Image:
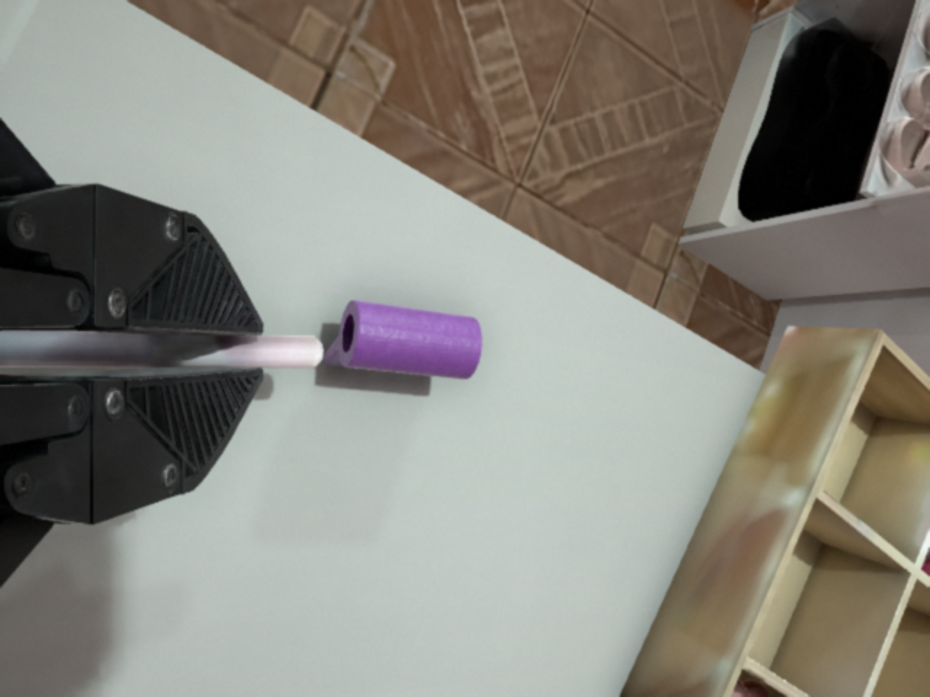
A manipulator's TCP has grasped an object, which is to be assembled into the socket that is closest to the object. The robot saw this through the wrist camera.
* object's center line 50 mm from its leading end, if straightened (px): (126, 330)
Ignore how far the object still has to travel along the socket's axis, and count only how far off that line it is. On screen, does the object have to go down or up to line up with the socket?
Up
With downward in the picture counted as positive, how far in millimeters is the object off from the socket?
+6.4 mm
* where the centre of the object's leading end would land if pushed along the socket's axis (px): (365, 356)
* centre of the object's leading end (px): (321, 352)
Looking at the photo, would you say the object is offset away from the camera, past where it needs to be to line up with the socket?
No
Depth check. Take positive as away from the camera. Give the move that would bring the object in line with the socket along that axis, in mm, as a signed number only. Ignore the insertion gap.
+20.3
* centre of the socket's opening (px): (348, 333)
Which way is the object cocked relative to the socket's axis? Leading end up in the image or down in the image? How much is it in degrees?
up, 6°
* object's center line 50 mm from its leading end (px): (125, 349)
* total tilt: 6°
